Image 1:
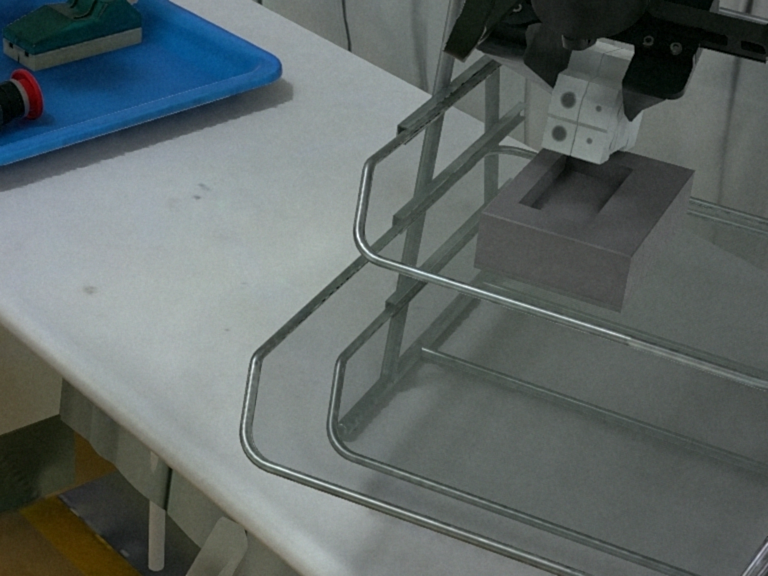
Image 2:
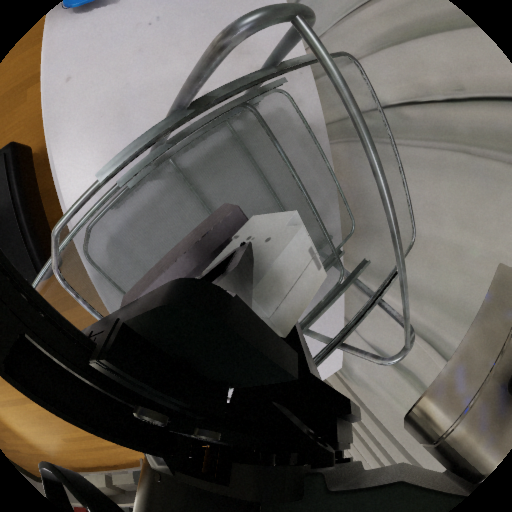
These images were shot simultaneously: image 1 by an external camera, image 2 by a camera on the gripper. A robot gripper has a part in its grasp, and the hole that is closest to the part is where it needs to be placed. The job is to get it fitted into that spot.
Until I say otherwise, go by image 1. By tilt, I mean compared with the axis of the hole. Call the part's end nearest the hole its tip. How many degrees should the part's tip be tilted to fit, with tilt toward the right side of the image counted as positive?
3°

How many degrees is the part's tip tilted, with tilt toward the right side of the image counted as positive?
-3°

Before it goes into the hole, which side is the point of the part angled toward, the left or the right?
It's angled toward the left.

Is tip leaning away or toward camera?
toward

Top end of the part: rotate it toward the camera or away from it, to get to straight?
Toward

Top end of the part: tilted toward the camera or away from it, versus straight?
Away

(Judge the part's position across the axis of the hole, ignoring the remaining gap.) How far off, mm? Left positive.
-2.4 mm

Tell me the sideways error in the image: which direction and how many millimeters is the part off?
Right, 2.4 mm

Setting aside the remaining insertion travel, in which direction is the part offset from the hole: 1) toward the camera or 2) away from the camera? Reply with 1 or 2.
2

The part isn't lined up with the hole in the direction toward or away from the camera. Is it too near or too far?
Too far
